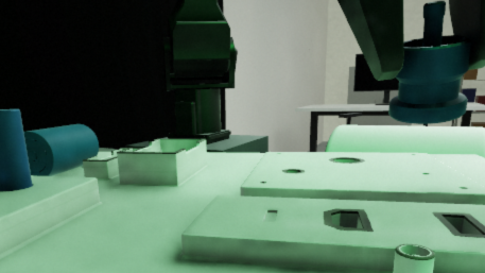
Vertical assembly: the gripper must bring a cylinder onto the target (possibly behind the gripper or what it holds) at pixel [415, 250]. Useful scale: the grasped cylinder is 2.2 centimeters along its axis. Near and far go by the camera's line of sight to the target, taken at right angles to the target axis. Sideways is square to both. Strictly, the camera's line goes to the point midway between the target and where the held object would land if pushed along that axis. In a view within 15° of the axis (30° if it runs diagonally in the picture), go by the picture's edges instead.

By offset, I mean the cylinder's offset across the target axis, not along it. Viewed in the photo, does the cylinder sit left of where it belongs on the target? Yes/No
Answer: Yes
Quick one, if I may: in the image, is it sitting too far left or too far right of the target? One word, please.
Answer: left
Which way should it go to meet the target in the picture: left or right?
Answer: Right
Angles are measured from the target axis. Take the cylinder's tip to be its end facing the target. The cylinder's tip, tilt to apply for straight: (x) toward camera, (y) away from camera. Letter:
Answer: x
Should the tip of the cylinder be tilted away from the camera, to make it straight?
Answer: No
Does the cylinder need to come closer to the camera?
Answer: Yes.
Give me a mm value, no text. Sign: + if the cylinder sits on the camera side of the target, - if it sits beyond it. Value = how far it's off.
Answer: -1.7
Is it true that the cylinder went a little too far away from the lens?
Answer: Yes
